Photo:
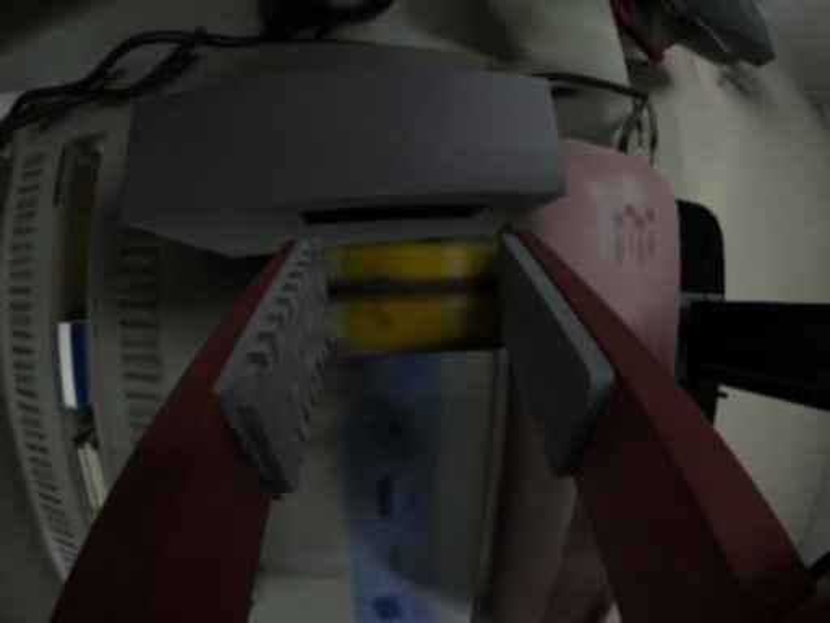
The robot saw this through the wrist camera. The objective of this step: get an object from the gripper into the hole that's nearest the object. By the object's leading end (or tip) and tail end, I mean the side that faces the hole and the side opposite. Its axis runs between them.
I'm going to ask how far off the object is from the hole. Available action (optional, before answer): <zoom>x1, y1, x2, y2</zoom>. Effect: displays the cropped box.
<zoom>230, 80, 620, 470</zoom>
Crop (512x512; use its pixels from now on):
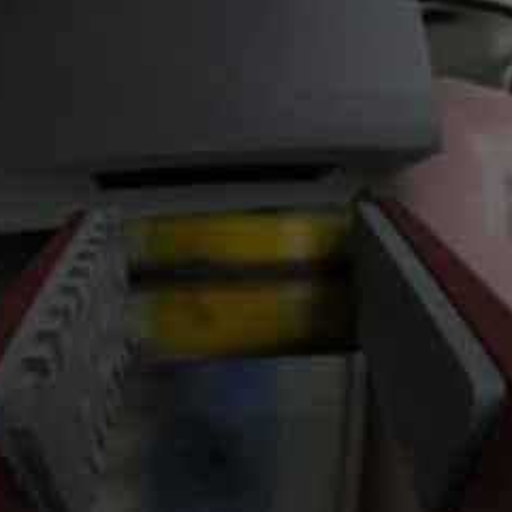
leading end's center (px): (236, 215)
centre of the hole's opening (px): (212, 175)
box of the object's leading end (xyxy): [120, 201, 350, 230]
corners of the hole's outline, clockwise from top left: (84, 173), (342, 162), (317, 181), (99, 191)
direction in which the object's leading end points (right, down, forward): [-0.07, -1.00, 0.03]
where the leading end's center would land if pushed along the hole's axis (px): (233, 174)
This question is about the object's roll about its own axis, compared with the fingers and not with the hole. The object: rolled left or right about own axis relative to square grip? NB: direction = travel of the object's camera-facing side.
left
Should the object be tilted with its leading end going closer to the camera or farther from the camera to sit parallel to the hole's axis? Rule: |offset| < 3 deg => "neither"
closer
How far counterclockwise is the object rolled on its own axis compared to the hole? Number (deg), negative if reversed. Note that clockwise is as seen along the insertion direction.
9
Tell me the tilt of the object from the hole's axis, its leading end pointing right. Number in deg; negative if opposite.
0
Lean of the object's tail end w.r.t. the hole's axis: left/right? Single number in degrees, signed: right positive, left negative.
0
